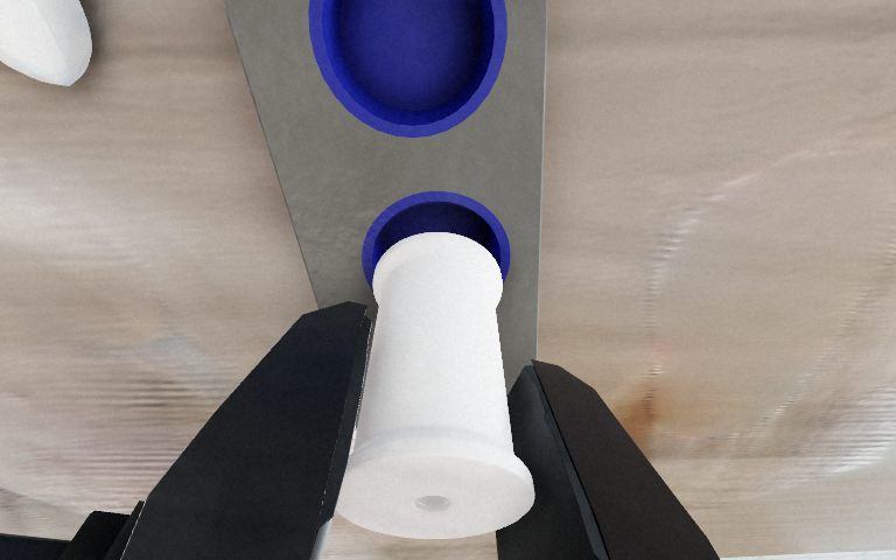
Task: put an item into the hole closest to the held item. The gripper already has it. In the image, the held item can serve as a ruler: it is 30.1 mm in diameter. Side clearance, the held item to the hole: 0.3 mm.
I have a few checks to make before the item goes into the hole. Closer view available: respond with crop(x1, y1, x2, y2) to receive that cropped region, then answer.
crop(180, 100, 640, 560)
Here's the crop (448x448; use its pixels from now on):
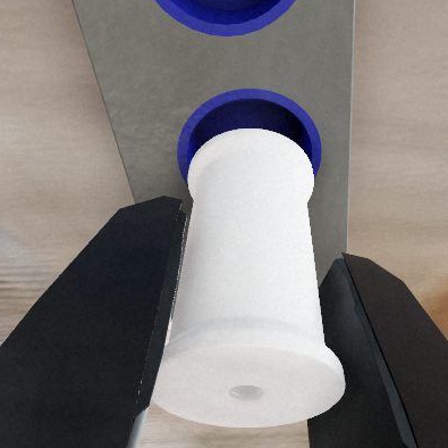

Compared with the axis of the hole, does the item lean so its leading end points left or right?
Right

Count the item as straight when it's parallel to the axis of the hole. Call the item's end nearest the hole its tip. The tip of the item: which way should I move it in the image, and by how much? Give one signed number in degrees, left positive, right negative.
3°

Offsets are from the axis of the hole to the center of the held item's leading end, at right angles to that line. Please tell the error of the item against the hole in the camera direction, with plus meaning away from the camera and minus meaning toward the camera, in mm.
+4.0 mm

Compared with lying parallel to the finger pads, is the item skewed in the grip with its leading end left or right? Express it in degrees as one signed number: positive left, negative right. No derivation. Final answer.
1

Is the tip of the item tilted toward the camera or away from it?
toward

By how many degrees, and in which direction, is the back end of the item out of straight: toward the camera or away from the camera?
9°, away from the camera

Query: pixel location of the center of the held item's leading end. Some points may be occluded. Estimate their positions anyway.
[251, 179]

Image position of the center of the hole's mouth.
[250, 158]

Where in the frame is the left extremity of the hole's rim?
[187, 161]

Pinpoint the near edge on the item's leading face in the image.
[247, 127]

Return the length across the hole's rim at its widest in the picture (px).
125

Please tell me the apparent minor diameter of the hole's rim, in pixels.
110

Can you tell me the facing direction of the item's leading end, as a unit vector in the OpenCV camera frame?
[0.00, -0.65, 0.76]

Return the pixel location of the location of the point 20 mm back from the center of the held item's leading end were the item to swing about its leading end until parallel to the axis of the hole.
[254, 232]

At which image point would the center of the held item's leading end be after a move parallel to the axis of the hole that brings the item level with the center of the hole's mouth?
[250, 171]
